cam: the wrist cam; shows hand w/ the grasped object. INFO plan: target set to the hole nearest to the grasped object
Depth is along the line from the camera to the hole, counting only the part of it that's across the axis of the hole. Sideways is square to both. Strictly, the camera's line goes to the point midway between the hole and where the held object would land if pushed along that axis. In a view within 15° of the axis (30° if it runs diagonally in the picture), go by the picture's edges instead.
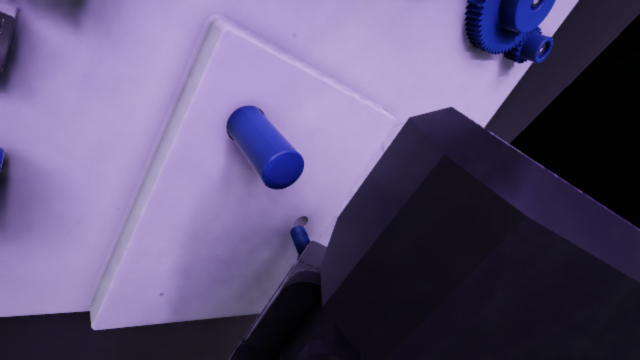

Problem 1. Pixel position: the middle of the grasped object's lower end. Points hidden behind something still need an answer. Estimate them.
[297, 230]

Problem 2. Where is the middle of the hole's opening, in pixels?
[301, 222]

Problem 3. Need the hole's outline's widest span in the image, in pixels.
16

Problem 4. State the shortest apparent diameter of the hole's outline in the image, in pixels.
10

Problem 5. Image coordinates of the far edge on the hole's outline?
[303, 226]

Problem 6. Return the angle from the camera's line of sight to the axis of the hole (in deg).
52

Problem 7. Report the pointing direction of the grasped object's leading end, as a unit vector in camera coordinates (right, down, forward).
[-0.34, -0.54, 0.77]

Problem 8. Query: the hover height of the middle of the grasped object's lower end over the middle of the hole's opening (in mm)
7

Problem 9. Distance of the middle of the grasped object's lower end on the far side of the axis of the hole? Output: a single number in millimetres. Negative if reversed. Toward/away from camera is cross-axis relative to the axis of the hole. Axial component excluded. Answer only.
-5

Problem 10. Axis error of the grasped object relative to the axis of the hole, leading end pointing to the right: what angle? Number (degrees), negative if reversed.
8

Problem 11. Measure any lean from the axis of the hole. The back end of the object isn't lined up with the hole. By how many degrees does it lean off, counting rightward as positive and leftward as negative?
-8°

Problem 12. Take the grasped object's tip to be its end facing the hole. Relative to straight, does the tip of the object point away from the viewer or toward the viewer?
away

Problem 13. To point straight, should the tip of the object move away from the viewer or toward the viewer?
toward

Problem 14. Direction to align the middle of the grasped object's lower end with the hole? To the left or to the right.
right

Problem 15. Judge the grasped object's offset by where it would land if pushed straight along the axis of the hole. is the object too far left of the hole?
yes

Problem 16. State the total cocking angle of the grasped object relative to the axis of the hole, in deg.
11
